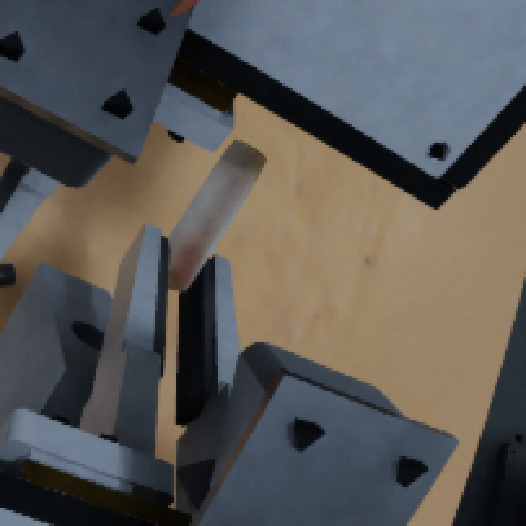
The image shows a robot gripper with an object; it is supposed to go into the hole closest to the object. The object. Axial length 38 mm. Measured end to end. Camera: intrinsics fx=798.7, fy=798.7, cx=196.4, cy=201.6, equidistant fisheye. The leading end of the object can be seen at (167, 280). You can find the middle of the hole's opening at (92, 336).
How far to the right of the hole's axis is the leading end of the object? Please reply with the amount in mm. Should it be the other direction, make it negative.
9
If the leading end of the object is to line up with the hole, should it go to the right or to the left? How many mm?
9 mm left
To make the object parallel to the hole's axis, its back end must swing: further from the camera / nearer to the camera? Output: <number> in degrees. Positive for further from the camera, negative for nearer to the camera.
7.2
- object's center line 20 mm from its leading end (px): (210, 214)
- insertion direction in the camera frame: [-0.51, 0.84, 0.17]
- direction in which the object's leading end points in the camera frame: [-0.51, 0.81, 0.29]
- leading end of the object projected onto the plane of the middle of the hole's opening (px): (122, 354)
